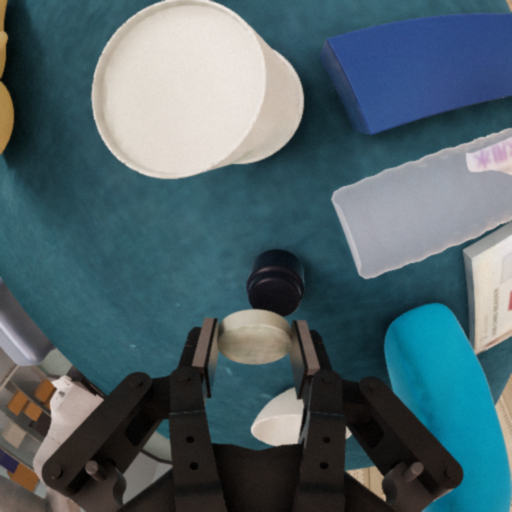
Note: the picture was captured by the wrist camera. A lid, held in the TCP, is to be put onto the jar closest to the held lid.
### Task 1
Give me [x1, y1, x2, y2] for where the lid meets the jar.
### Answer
[200, 230, 340, 370]
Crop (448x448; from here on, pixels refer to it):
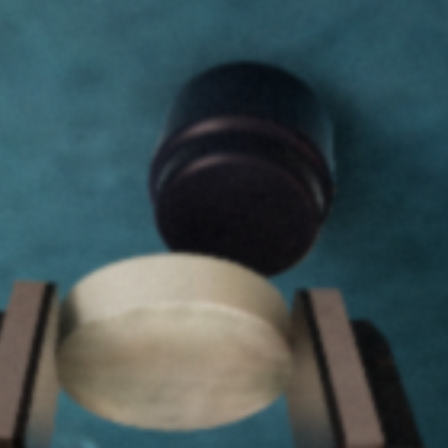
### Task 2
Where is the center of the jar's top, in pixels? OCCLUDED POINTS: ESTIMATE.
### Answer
(236, 224)
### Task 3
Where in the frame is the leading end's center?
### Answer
(174, 326)
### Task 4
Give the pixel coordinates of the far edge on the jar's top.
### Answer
(224, 284)
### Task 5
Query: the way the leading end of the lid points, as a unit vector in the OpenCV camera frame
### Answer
[-0.01, -0.61, 0.79]
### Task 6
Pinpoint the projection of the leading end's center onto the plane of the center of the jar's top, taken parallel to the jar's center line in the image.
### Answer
(197, 209)
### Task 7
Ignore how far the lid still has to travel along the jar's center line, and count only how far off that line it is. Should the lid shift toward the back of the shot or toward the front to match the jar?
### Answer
Toward the back
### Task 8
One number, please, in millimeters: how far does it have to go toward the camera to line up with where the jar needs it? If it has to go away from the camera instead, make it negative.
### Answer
-2 mm
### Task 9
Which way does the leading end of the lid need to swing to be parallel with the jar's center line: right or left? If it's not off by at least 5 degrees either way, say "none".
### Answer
right
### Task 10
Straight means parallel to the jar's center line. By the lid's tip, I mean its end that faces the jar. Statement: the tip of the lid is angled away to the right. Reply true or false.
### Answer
false
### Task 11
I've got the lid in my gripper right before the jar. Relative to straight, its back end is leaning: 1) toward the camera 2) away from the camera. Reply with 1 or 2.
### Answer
2
